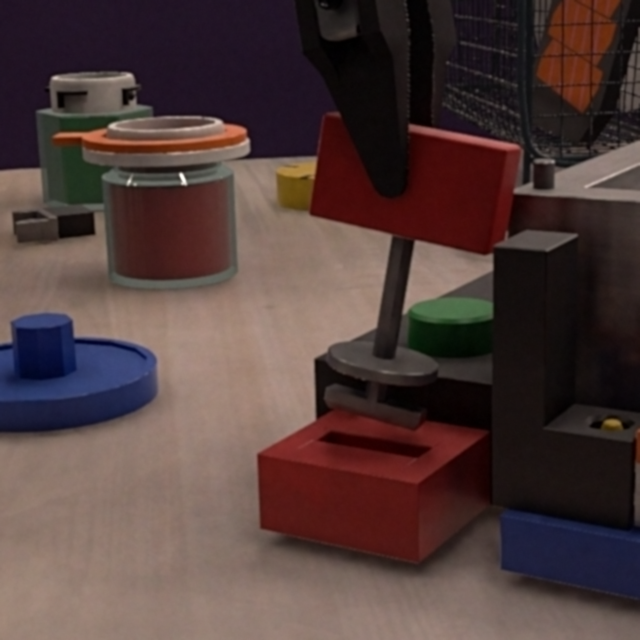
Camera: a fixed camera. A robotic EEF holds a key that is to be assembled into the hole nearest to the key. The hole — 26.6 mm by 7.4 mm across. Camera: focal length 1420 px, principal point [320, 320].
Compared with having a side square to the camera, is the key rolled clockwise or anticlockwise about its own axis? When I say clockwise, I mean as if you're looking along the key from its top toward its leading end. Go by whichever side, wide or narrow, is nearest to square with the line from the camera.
Clockwise
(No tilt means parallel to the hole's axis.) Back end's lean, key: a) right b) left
a
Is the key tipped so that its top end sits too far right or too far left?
right
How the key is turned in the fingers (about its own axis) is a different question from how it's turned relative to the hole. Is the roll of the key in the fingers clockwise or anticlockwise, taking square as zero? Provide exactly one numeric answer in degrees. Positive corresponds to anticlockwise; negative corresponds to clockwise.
7.2
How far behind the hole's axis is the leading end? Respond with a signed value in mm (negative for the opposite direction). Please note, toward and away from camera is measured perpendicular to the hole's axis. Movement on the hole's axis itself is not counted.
-0.1
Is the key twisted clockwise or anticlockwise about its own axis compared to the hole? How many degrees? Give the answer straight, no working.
Anticlockwise, 5.9 deg
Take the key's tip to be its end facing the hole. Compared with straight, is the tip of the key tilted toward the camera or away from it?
The tip is tilted 1.8° toward the camera.
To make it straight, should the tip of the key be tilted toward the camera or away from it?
The tip should be tilted 1.8° away from the camera.
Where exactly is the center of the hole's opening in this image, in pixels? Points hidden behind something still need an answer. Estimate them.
[372, 443]
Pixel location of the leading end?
[373, 418]
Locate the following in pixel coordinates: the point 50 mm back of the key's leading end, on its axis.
[408, 208]
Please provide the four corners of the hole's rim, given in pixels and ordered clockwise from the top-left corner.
[315, 439], [331, 430], [431, 447], [416, 457]
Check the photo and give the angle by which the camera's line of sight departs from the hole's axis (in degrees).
70.3 deg
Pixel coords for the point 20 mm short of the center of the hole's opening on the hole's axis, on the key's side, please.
[371, 361]
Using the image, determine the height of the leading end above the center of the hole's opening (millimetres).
6.2 mm
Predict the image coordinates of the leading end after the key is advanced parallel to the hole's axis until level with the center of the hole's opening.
[373, 443]
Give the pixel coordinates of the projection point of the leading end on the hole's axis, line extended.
[372, 418]
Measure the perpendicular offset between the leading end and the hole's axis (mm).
0.2 mm
